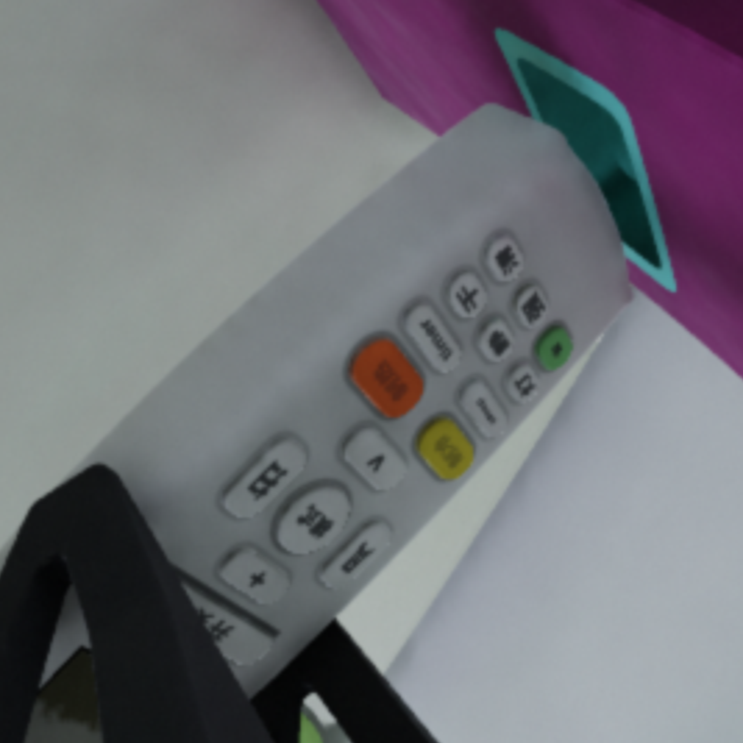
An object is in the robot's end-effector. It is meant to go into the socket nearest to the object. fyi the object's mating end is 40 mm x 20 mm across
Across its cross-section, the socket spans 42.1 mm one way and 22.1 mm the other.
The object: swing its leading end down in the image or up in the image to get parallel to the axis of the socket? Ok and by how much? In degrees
1° down
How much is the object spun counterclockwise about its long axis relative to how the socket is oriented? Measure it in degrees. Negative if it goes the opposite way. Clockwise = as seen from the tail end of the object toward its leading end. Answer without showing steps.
9
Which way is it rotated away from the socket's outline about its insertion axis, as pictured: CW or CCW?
CCW
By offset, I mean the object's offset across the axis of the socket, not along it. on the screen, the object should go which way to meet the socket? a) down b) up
b
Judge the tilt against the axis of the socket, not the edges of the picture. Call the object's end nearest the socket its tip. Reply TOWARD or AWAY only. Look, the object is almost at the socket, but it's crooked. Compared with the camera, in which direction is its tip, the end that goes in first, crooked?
AWAY
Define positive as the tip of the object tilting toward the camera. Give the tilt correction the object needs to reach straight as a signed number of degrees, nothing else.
5
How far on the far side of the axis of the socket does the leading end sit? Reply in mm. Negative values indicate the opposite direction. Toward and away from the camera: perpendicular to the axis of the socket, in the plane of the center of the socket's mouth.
0.9
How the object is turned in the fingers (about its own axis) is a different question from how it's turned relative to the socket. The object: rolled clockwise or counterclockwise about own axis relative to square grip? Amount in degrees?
1° clockwise
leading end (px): (575, 192)
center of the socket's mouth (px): (595, 168)
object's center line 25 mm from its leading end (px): (467, 296)
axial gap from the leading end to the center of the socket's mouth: 5.0 mm
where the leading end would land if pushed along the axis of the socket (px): (597, 173)
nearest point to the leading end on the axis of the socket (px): (573, 188)
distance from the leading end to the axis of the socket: 1.1 mm
